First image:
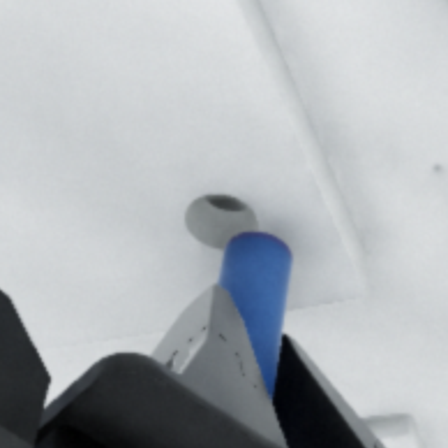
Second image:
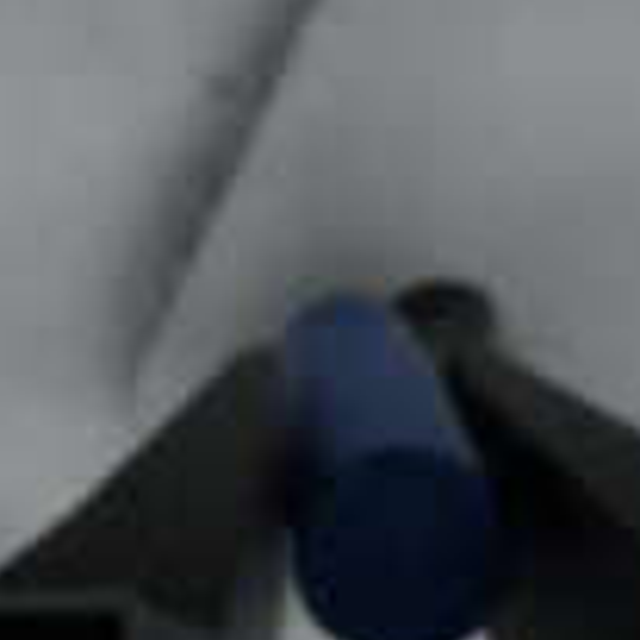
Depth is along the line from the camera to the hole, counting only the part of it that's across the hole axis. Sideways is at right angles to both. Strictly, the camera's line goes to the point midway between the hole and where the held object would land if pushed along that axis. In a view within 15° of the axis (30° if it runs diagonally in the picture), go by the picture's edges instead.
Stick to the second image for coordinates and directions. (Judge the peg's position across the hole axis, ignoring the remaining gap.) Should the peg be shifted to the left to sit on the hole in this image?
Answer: No
